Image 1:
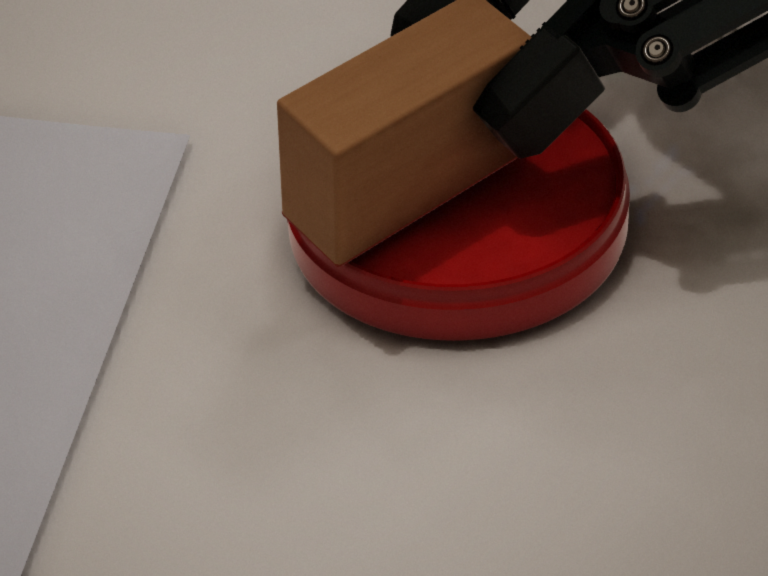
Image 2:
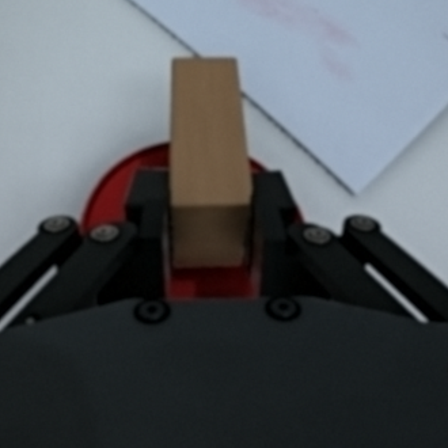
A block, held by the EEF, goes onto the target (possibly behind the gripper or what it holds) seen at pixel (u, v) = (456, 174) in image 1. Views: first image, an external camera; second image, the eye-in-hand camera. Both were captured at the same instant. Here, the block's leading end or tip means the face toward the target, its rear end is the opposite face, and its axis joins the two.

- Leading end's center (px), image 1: (404, 184)
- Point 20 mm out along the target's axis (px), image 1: (453, 89)
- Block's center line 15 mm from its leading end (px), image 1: (406, 127)
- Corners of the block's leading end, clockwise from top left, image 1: (280, 214), (466, 104), (525, 155), (337, 270)
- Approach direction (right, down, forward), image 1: [0.05, 0.72, 0.69]
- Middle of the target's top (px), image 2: (198, 234)
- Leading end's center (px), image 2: (204, 192)
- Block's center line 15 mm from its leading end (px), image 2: (205, 159)
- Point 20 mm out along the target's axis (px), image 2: (211, 195)
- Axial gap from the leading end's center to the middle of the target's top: 3.1 mm
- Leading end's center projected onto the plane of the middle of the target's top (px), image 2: (202, 198)
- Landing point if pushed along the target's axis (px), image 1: (405, 197)
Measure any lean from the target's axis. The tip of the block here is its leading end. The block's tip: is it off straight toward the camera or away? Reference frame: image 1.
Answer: Away, by 7°.
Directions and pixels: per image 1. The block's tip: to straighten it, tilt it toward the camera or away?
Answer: Toward, by 7°.
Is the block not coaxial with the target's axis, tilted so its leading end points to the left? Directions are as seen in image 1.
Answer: Yes
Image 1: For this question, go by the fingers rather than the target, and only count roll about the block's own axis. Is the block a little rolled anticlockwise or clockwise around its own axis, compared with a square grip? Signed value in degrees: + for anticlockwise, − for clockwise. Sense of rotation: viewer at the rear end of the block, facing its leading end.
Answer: 1
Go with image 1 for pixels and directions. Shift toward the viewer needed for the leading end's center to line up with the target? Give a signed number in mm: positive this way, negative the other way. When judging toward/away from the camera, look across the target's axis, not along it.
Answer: -5.9
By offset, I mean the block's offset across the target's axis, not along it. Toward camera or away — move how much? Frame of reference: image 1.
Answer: 5.9 mm away from the camera.
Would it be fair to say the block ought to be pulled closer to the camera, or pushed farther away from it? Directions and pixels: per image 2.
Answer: pulled
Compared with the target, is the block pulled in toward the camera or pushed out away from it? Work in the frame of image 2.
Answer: Pushed out
